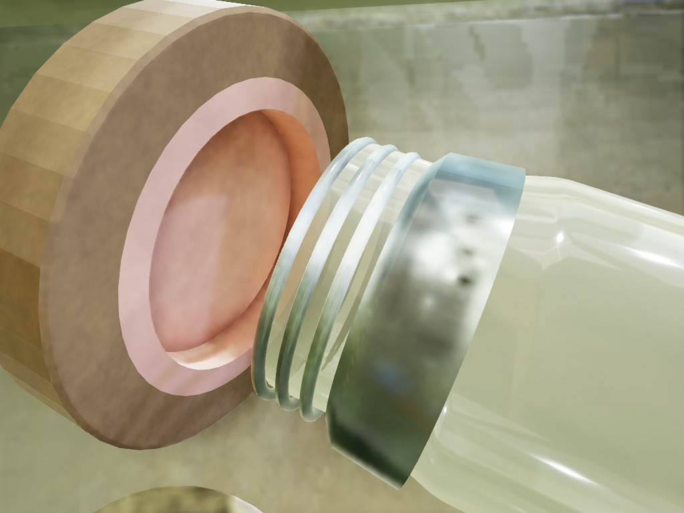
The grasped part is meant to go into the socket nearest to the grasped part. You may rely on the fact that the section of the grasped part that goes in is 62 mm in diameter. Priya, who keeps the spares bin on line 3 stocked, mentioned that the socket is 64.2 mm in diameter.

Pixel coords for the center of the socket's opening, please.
(255, 244)
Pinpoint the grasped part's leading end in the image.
(322, 268)
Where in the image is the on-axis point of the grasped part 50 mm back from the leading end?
(540, 358)
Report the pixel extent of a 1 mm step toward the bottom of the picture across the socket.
4.1
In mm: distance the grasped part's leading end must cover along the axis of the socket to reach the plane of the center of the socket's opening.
18.8 mm
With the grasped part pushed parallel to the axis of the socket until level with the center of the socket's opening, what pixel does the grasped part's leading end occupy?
(255, 244)
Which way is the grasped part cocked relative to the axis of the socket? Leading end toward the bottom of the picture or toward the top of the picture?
Up
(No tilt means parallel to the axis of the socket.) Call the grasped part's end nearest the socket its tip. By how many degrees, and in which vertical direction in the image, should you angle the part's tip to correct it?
2° down
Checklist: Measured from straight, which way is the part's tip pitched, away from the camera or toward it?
The tip is pitched 8° toward the camera.
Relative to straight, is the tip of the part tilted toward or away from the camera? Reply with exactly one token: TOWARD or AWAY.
TOWARD
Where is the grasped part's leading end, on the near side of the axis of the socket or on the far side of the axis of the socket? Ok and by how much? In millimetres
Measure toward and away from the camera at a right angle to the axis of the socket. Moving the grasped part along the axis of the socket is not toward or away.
Far side, 0.2 mm
